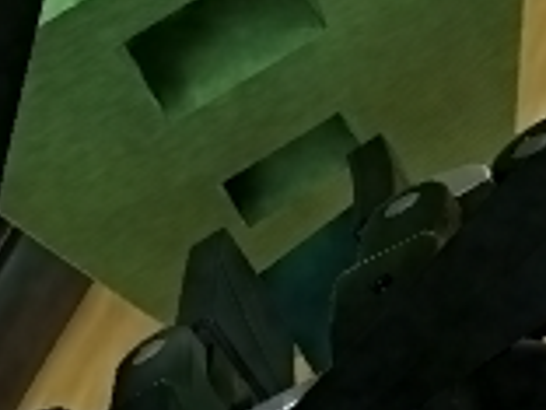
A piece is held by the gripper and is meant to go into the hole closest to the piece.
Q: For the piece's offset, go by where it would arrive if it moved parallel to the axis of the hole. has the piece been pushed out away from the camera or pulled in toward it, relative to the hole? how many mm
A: pulled in toward the camera, 8.6 mm
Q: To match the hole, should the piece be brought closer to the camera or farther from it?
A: Farther
